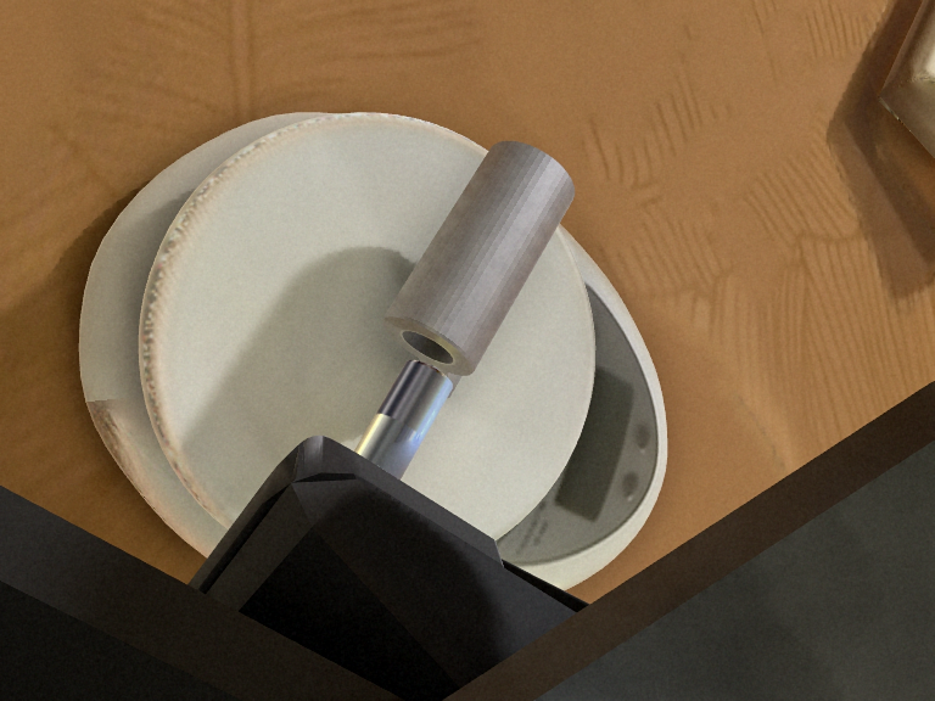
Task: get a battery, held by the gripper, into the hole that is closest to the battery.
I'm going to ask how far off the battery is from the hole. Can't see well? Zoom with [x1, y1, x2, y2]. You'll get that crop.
[320, 260, 550, 490]
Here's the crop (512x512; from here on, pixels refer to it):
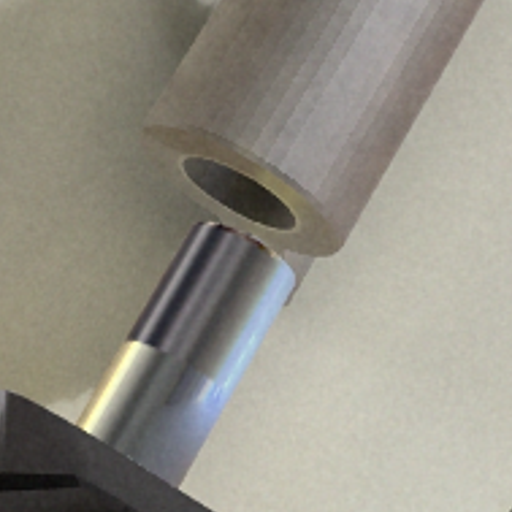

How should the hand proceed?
Move the battery 3 mm to the left and 8 mm away from the viewer. Then slide it straight in.

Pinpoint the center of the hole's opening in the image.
(238, 193)

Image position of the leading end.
(250, 239)

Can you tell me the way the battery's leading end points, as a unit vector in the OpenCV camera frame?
[0.47, -0.83, 0.31]

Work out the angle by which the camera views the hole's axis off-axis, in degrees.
73.6

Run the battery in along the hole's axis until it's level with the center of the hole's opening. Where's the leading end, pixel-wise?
(281, 187)

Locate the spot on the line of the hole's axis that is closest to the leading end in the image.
(208, 243)
